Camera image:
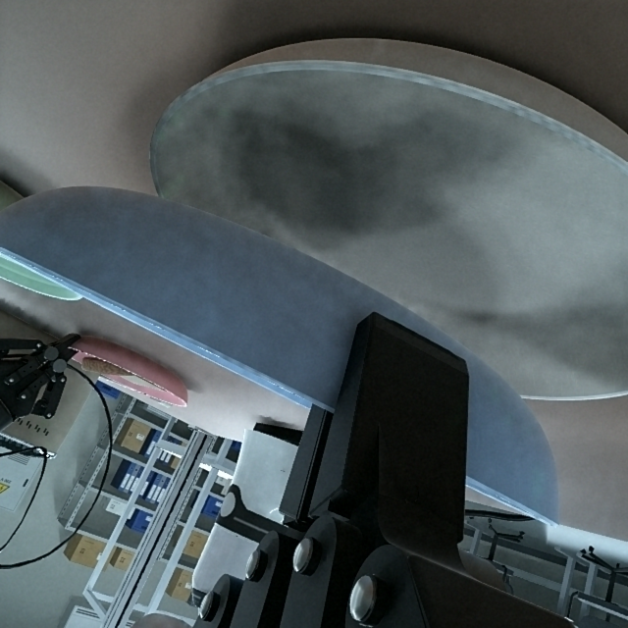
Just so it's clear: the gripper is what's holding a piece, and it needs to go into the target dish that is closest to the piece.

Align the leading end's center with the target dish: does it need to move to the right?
Yes

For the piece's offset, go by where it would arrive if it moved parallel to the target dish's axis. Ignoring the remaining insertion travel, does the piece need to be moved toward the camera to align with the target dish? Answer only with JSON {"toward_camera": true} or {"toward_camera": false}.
{"toward_camera": false}

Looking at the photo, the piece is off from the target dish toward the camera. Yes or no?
Yes

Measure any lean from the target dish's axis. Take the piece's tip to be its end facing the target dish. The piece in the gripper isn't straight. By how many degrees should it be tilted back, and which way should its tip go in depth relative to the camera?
10°, tip away from the camera

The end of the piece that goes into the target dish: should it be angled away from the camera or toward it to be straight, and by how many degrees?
Away from the camera, 10°

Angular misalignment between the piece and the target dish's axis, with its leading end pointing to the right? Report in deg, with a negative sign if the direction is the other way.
3

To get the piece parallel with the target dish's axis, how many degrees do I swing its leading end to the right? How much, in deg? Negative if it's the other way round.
-3

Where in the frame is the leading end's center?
(303, 308)

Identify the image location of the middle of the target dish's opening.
(397, 284)

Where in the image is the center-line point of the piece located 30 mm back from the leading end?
(265, 384)

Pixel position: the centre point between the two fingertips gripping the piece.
(397, 354)

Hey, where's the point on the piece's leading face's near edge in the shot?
(300, 245)

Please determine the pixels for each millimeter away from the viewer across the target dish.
1.2

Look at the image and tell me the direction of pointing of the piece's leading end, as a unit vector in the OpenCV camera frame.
[0.44, -0.88, 0.16]

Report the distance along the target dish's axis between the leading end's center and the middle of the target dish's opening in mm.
23 mm

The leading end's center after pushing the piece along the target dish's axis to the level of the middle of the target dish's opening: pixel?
(327, 254)
